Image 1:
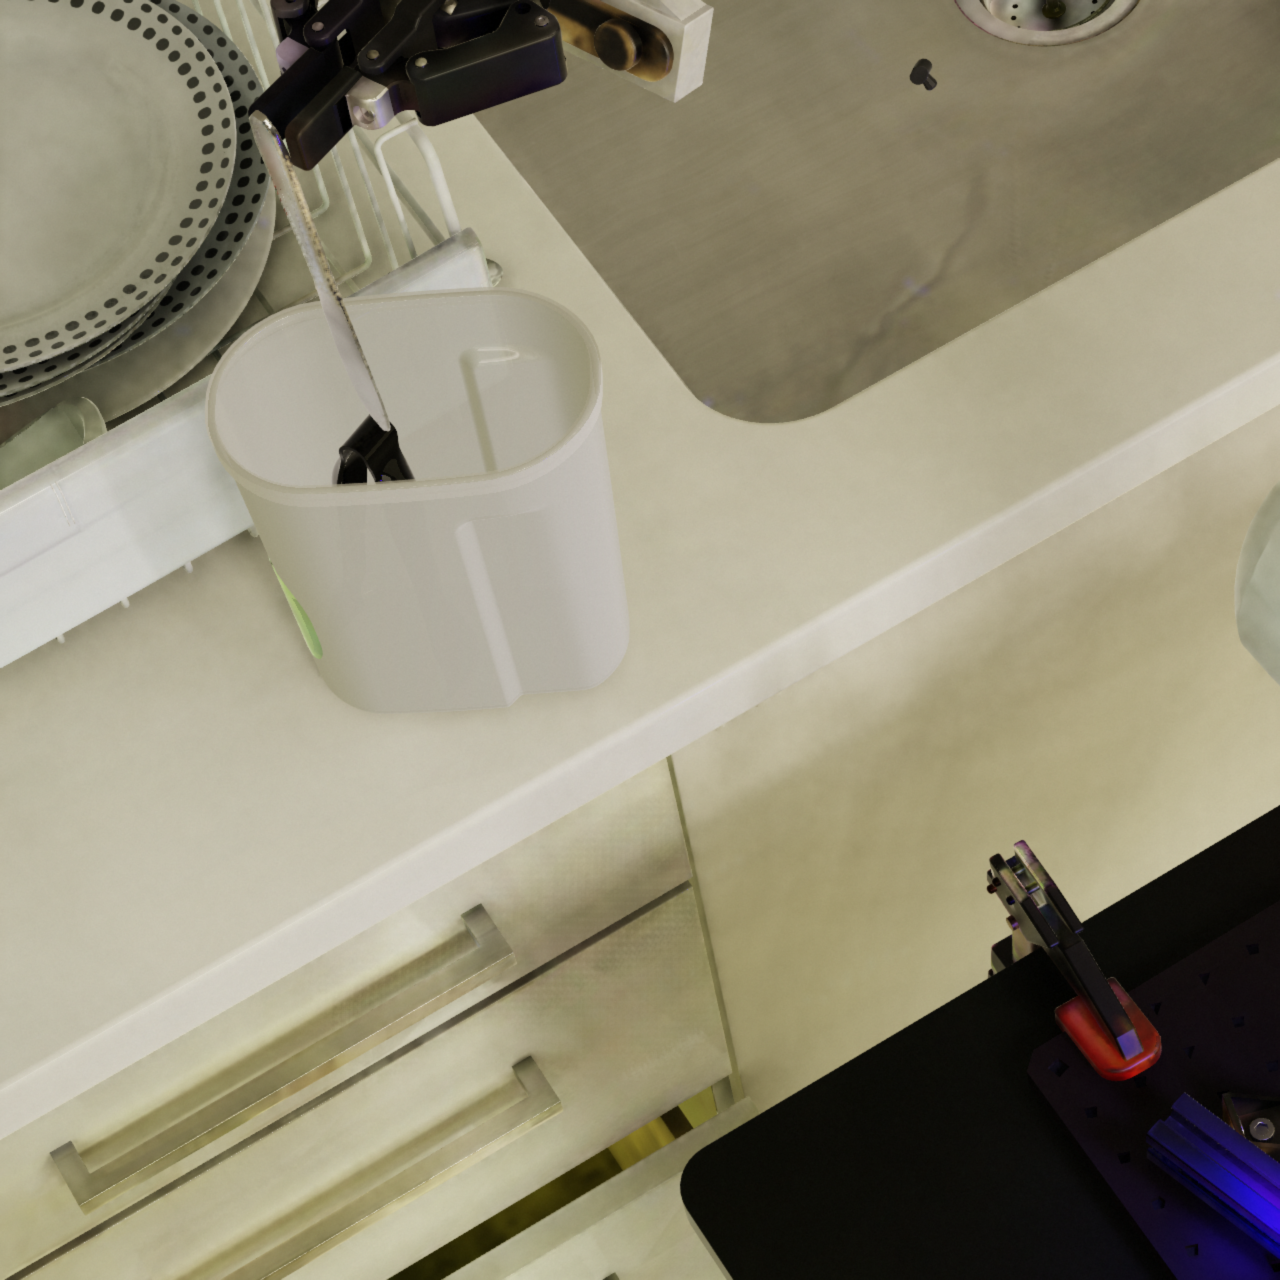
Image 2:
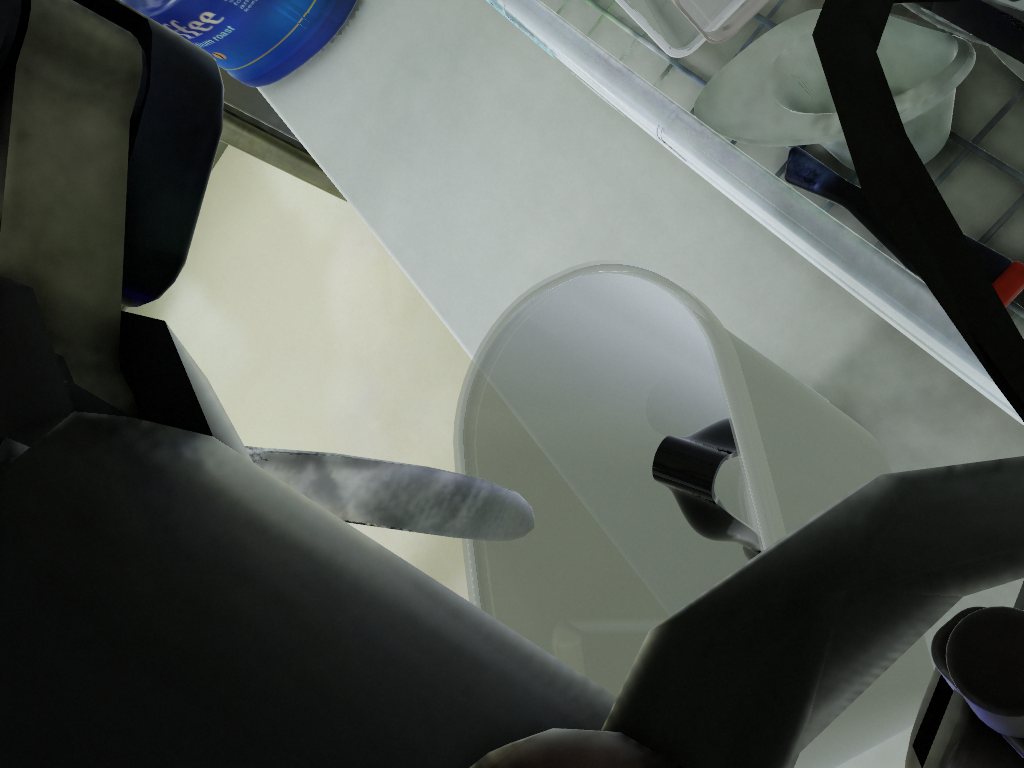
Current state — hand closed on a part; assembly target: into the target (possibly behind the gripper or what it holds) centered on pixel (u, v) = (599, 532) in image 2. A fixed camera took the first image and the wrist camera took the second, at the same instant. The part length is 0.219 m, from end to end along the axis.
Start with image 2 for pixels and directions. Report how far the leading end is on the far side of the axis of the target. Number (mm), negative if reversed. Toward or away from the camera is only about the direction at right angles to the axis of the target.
22
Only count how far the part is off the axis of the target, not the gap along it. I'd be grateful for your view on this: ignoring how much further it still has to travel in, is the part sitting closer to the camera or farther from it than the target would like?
farther
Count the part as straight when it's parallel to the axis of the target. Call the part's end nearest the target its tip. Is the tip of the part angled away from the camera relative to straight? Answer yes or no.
no
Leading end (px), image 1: [384, 428]
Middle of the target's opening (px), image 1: [402, 389]
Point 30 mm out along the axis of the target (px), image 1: [389, 346]
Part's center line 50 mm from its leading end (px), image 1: [359, 364]
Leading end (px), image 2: [532, 526]
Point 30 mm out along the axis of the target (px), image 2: [538, 523]
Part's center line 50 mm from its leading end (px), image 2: [408, 507]
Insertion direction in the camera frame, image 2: [0.60, 0.21, 0.77]
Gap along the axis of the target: 2 mm
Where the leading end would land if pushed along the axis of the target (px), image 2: [537, 526]
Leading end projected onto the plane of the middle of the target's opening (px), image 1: [385, 431]
